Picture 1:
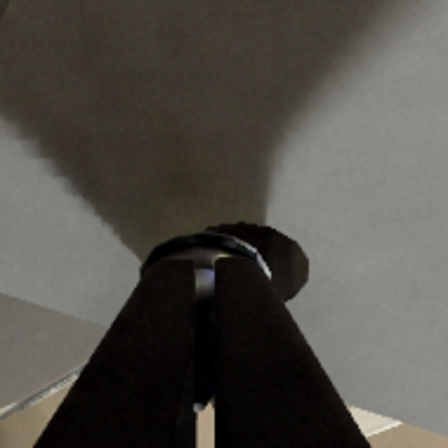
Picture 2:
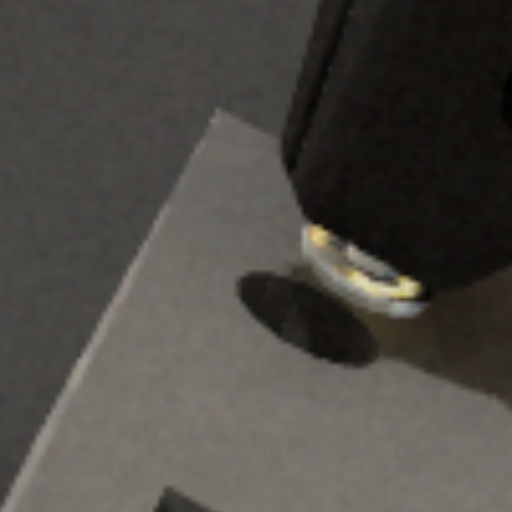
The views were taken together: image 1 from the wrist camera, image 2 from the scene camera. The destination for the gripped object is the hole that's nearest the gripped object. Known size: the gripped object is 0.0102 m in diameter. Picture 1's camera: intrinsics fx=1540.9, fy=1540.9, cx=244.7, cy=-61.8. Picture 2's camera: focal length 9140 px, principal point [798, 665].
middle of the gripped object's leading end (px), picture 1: [205, 264]
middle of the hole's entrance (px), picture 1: [240, 268]
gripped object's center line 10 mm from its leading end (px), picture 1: [199, 374]
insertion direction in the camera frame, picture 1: [0.02, -0.63, 0.78]
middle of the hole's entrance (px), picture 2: [308, 319]
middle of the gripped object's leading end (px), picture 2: [357, 284]
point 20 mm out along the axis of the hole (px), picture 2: [441, 82]
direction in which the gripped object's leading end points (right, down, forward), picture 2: [-0.47, 0.79, 0.39]
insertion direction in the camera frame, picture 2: [-0.47, 0.79, 0.39]
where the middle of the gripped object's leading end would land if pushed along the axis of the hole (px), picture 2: [341, 313]
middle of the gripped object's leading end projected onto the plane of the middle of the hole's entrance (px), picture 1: [206, 240]
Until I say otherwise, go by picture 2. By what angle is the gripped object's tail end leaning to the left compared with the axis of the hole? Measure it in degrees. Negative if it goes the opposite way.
0
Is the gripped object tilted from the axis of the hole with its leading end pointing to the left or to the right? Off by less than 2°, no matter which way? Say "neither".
neither
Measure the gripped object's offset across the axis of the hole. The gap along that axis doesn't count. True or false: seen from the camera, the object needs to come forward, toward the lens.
True
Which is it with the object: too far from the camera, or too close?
Too far from the camera, 3.9 mm.
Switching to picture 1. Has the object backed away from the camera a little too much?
No
